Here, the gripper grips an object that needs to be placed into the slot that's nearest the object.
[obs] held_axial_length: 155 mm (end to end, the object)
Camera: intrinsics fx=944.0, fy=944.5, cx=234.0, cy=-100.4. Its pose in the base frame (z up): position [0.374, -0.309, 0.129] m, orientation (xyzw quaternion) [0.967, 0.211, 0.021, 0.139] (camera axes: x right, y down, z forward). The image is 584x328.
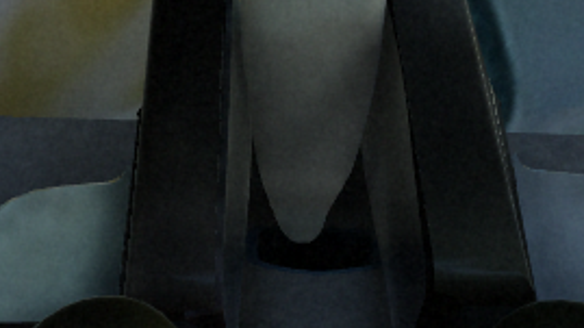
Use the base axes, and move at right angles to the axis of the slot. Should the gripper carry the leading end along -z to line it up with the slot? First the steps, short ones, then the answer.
Move right ≈ 1.6 mm, along [0.92, 0.38, 0.09]
Move to the far side ≈ -1.5 mm, along [-0.05, 0.34, -0.94]
z: 1.6 × 0.09 + -1.5 × -0.94 = 1.6 mm
=> No
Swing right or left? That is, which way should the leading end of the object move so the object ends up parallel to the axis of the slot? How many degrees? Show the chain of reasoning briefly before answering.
Leading end at (300, 231)
20 mm back along its center line: (307, 88)
If it were straight, that would be at (307, 93)
The difference has a component of 0.8 px left
At about 11.34 px/mm, that's 0.8 / 11.34 = 0.1 mm
Its back end leans asin(0.1 / 20) = 0° that way
=> 0 degrees
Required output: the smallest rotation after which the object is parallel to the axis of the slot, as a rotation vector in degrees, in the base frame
[1, 1, 0]
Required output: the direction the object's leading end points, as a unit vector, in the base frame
[0.40, -0.87, -0.31]
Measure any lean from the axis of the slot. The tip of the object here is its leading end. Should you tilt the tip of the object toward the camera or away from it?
away
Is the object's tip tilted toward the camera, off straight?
Yes.
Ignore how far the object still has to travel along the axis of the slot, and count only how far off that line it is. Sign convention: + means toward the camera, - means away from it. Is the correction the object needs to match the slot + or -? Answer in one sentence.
The correction is +.
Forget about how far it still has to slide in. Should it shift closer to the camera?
Yes
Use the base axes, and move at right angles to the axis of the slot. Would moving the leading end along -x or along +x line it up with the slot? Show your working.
Move right ≈ 1.6 mm, along [0.92, 0.38, 0.09]
Move to the far side ≈ -1.5 mm, along [-0.05, 0.34, -0.94]
x: 1.6 × 0.92 + -1.5 × -0.05 = 1.5 mm
=> +x
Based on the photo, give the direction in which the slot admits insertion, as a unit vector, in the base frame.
[0.39, -0.86, -0.33]
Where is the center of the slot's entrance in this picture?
(315, 250)
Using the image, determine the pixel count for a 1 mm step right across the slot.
10.1
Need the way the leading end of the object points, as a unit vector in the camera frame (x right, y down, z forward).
[0.01, 0.83, 0.56]
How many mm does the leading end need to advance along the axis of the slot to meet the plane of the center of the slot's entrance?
0.8 mm
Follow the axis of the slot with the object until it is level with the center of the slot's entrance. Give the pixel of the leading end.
(300, 235)
